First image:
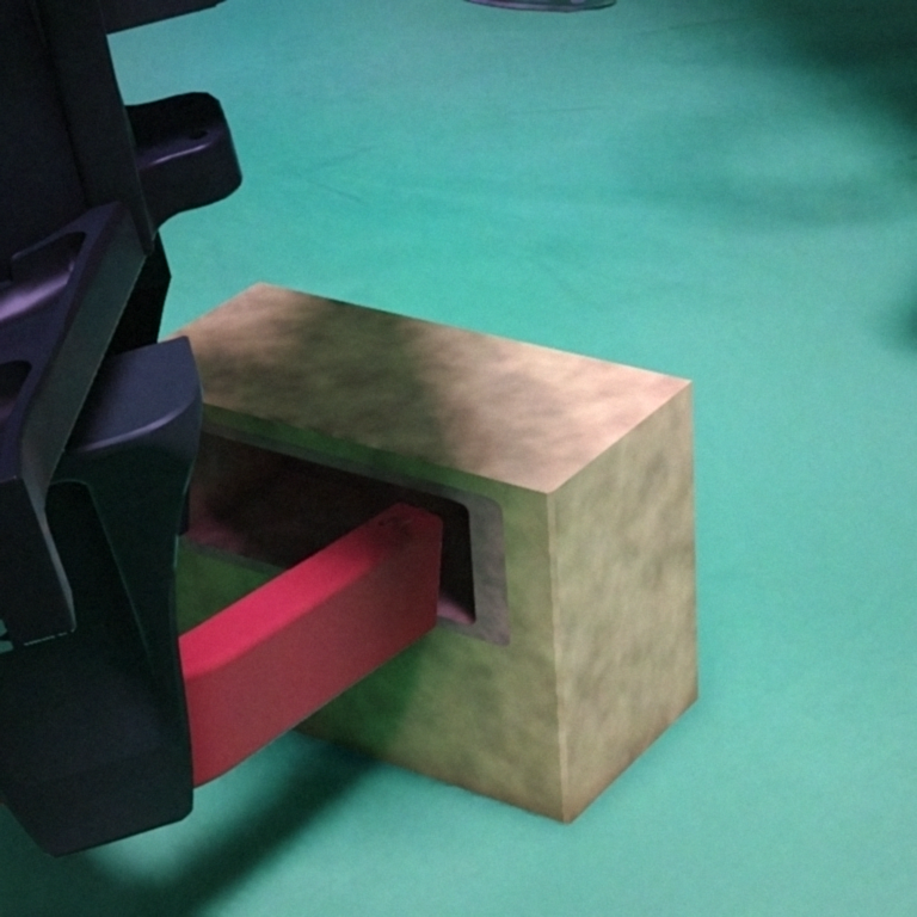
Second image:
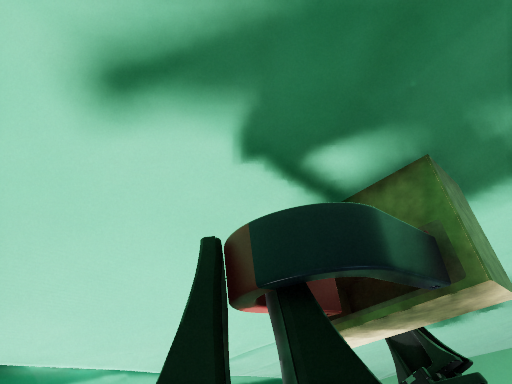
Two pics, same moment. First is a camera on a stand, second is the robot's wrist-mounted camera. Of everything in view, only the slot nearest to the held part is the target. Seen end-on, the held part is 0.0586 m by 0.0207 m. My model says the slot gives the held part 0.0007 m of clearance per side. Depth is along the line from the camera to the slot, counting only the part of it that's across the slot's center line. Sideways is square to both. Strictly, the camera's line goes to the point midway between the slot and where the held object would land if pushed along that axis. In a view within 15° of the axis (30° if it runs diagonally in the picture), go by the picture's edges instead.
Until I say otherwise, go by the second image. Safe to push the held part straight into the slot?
No. Swing the held part's back end 4 degrees toward the top of the picture and 3 degrees away from the viewer, pivoting on its leading end. Roll it 5 degrees anticlockwise, as seen from its back end. Move the held part 3.4 mm away from the viewer. Then guide it straight in.
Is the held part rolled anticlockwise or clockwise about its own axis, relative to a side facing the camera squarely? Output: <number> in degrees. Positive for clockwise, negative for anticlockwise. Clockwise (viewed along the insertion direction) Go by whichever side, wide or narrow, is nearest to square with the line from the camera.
-26
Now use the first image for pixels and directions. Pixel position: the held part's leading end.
(291, 516)
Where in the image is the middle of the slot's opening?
(318, 522)
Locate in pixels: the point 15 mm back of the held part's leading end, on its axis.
(233, 551)
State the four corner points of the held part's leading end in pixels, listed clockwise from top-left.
(151, 407), (444, 516), (437, 630), (150, 516)
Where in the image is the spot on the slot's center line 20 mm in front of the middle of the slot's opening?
(242, 577)
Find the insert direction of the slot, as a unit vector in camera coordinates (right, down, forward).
[0.56, -0.41, 0.72]
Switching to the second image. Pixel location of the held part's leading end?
(377, 279)
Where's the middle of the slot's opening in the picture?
(373, 278)
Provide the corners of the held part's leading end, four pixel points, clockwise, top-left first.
(317, 274), (435, 235), (453, 285), (326, 317)
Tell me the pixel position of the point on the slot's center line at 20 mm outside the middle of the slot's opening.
(350, 270)
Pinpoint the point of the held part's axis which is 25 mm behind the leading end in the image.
(348, 273)
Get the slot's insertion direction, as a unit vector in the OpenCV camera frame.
[0.68, 0.33, 0.65]
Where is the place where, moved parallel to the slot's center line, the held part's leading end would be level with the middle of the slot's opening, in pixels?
(380, 280)
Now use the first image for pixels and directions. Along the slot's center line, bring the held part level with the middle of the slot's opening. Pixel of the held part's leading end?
(304, 507)
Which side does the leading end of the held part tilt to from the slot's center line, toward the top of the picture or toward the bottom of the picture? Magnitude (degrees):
3 degrees down
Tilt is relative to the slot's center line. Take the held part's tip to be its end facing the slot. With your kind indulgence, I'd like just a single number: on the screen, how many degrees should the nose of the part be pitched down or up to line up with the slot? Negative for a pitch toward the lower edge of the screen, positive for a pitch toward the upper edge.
+3°
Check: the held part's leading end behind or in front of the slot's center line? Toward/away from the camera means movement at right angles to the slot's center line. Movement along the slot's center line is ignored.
behind
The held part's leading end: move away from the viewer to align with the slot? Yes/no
no
